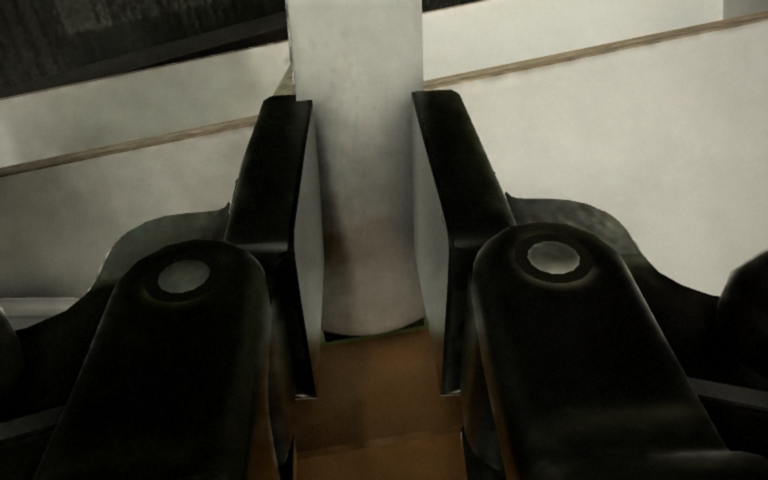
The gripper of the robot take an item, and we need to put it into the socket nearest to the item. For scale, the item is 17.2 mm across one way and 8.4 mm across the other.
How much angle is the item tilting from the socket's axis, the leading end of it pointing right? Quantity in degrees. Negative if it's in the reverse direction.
-7
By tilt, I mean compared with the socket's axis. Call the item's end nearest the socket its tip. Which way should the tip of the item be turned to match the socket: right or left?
Right
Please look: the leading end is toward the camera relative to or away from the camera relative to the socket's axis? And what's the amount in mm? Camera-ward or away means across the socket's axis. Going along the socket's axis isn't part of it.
toward, 7.2 mm
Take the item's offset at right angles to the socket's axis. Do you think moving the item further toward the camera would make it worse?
Yes
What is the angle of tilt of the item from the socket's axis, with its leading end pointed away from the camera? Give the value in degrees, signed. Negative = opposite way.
-1
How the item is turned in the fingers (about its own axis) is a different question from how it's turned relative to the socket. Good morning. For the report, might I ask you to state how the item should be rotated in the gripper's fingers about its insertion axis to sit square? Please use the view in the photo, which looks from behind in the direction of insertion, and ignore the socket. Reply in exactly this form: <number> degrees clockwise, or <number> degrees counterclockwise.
8 degrees clockwise
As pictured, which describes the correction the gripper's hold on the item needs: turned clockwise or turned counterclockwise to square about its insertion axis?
It needs to be turned clockwise.
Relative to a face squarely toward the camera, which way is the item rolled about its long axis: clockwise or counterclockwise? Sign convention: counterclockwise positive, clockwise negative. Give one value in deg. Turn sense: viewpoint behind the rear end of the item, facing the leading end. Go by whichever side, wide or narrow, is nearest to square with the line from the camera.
+8
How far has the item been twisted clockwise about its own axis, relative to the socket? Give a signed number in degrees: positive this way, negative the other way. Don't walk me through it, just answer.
-7
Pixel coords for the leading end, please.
(371, 330)
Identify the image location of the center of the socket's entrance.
(371, 320)
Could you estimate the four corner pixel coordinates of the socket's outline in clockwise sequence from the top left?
(319, 316), (420, 298), (427, 325), (318, 343)
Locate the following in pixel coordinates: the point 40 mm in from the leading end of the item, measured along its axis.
(357, 75)
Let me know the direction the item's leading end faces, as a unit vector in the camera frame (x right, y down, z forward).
[0.04, 0.93, 0.35]
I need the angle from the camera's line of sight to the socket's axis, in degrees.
61°
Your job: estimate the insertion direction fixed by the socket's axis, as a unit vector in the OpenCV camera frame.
[0.16, 0.91, 0.38]
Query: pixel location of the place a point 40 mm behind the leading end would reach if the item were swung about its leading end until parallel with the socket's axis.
(323, 79)
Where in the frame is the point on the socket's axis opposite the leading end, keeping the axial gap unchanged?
(369, 309)
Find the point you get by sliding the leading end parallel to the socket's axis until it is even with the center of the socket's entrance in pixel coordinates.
(373, 342)
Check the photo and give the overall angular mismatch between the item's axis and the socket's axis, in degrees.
7°
